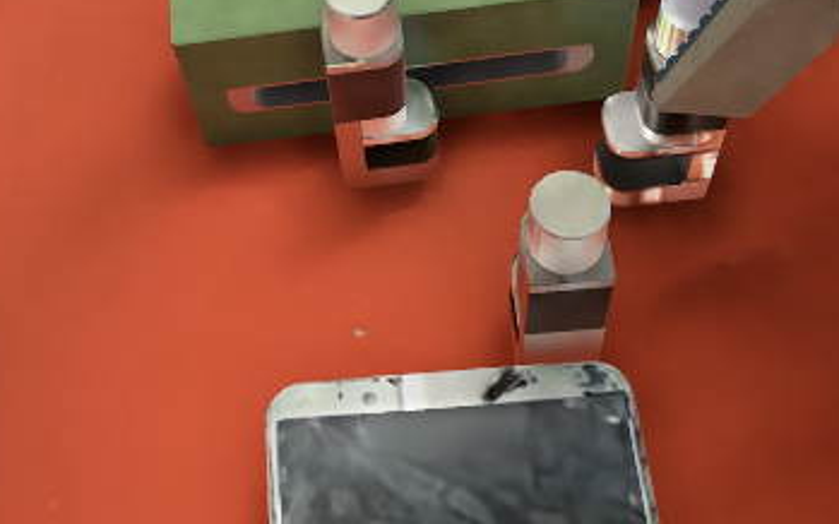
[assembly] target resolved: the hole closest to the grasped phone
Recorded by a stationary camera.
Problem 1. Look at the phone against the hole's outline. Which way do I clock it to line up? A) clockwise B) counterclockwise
B

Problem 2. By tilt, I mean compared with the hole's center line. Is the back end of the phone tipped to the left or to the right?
left

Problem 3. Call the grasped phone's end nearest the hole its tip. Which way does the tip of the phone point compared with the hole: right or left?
Right

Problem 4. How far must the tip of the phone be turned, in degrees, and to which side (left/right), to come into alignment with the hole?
2 degrees, left

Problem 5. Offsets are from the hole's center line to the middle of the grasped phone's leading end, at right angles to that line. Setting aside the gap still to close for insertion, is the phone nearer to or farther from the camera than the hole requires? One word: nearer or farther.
nearer

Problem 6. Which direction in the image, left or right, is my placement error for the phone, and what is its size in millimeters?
Left, 1 mm

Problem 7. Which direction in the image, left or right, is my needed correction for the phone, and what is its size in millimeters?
Right, 1 mm

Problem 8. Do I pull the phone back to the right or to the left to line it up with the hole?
right
